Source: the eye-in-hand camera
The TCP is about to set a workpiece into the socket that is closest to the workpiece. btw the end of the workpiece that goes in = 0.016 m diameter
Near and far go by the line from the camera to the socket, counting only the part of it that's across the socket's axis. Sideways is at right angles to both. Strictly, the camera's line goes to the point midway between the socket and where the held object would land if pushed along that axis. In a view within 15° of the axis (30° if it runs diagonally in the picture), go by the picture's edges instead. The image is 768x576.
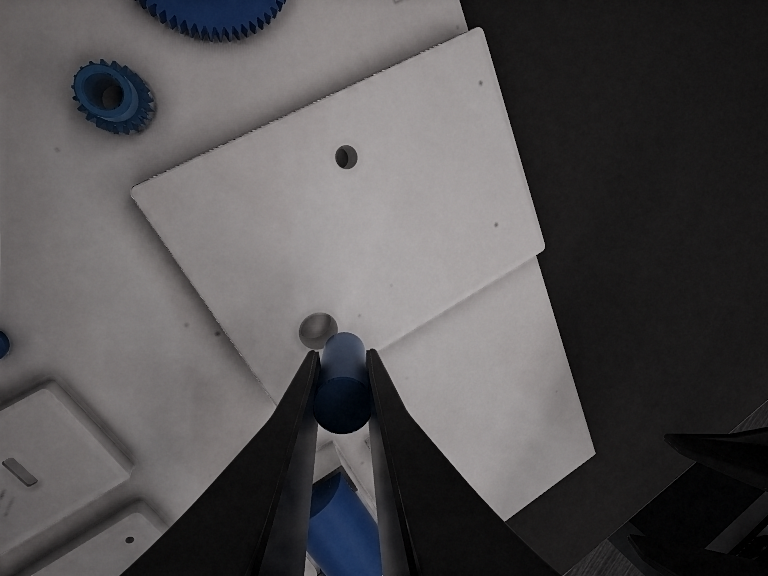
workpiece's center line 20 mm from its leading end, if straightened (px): (359, 375)

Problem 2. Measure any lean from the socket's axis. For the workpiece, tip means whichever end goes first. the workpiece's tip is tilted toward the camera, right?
no

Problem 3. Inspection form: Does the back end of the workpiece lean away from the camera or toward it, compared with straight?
The back end leans 13.4° toward the camera.

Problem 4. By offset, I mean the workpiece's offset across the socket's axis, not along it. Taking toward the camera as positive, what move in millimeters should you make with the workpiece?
2 mm

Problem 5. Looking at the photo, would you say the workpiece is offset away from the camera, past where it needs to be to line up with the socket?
Yes
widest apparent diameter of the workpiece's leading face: 42 px
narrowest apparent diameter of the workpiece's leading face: 40 px
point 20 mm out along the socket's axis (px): (328, 349)
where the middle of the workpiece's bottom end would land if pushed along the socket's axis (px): (330, 330)
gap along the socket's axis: 0.024 m

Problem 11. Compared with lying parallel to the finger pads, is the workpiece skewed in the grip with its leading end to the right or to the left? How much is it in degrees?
0.3° left
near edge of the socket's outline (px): (309, 315)
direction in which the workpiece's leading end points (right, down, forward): [-0.09, -0.14, 0.99]
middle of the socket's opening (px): (318, 331)
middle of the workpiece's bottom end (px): (344, 352)
